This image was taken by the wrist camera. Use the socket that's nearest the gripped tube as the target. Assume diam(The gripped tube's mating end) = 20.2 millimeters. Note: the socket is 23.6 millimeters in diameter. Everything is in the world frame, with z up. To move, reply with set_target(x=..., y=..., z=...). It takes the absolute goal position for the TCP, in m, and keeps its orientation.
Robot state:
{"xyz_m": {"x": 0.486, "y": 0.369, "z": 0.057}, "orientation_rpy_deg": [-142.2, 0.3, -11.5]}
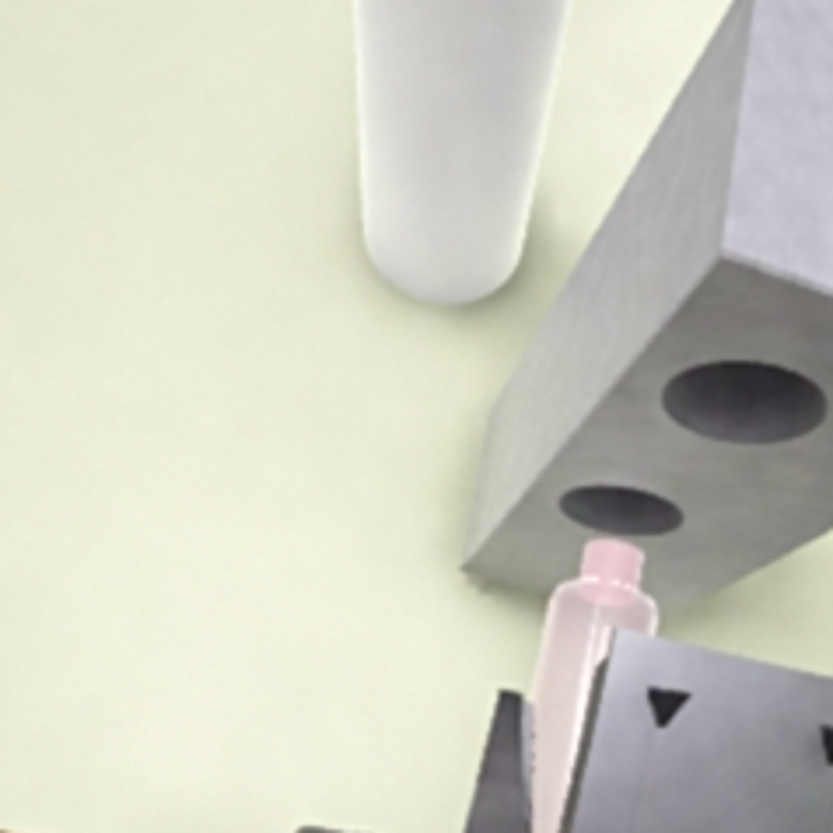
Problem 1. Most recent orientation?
[-142.2, 0.3, -11.5]
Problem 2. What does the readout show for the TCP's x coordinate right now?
0.486
